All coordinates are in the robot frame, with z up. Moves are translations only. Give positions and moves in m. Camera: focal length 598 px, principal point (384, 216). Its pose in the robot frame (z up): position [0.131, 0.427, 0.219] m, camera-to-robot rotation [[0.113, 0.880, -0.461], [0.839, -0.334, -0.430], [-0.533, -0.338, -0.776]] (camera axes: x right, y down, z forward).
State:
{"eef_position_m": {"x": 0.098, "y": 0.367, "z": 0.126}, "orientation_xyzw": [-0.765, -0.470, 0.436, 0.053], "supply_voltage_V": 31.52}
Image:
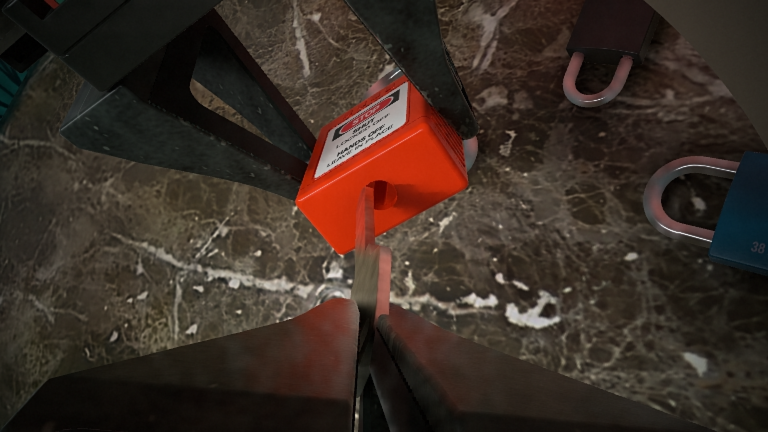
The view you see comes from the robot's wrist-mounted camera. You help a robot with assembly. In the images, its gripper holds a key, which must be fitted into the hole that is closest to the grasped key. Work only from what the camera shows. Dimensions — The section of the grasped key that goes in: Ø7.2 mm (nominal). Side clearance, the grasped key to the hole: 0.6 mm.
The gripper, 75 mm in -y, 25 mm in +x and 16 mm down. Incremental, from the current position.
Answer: {"x": 0.025, "y": -0.075, "z": -0.016}
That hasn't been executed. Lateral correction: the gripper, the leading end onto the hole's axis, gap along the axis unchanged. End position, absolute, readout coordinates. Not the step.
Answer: {"x": 0.100, "y": 0.369, "z": 0.123}
